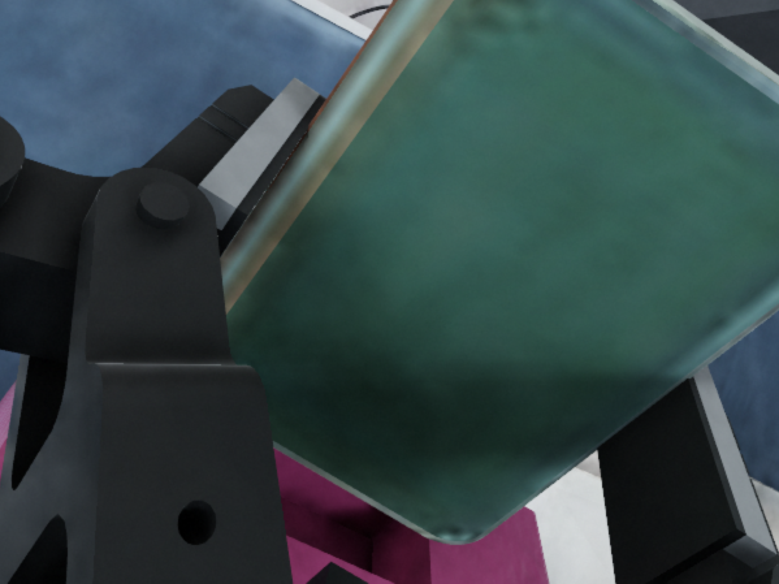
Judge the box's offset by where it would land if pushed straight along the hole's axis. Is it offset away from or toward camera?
Toward
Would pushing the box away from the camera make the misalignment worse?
No
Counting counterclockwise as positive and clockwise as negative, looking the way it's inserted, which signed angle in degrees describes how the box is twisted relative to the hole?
-9°
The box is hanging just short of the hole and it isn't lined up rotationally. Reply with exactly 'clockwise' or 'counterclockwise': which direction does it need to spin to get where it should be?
counterclockwise
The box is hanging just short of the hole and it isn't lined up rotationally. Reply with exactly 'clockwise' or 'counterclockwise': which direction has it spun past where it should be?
clockwise
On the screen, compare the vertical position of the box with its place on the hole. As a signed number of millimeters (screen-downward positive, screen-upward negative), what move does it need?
+7 mm
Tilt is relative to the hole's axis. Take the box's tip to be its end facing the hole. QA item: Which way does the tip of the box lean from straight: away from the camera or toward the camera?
The tip leans 7° away from the camera.
